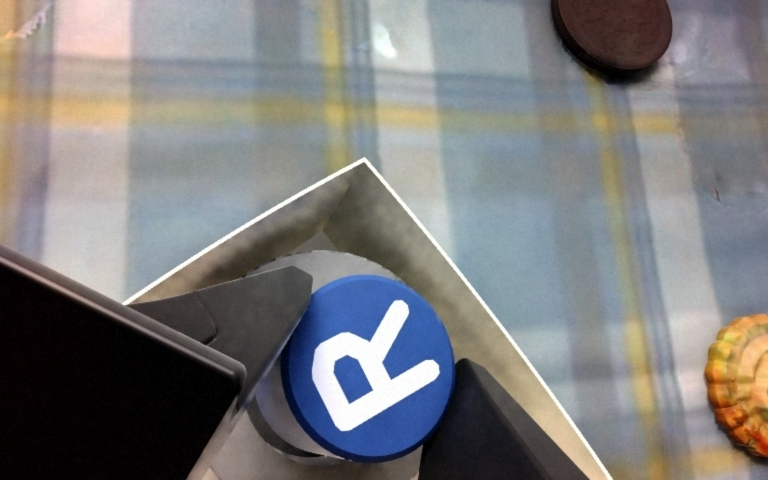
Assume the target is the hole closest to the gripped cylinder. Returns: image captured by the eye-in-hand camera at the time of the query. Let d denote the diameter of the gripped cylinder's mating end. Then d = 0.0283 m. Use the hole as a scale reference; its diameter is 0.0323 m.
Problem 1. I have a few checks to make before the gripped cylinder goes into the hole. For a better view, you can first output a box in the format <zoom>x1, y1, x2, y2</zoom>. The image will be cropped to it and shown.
<zoom>100, 190, 390, 480</zoom>
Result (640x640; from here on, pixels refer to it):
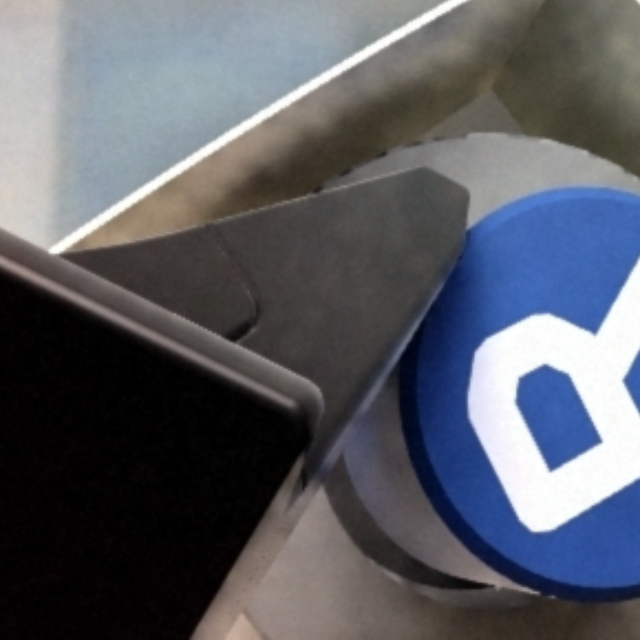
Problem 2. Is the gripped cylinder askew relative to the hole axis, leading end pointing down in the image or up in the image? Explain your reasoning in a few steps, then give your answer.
Leading end at [498, 412]
20 mm back along its center line: [563, 396]
If it were straight, that would be at [542, 404]
The difference has a component of 8.3 px up in the image
At about 13.82 px/mm, that's 8.3 / 13.82 = 0.6 mm
Its back end leans asin(0.6 / 20) = 2° that way, so its leading end points down in the image
Final answer: Down
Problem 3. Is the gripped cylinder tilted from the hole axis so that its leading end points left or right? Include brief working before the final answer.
Leading end at [498, 412]
20 mm back along its center line: [563, 396]
If it were straight, that would be at [542, 404]
The difference has a component of 21.7 px right
At about 13.27 px/mm, that's 21.7 / 13.27 = 1.6 mm
Its back end leans asin(1.6 / 20) = 5° that way, so its leading end points left
Final answer: Left
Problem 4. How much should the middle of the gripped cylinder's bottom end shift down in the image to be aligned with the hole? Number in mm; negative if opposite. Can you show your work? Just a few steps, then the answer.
Leading end at [498, 412], hole at [496, 417]
Gap along the axis ≈ 2.7 mm
Pushed straight in, it lands at [493, 413]
Its miss has a component of 4.9 px up in the image
Scale that way ≈ 11.46 px/mm
Offset = 4.9 / 11.46 = 0.4 mm
Final answer: 0.4
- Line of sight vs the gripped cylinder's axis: 14°
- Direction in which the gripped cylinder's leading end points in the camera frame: [-0.33, 0.26, 0.91]
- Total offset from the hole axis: 0.5 mm
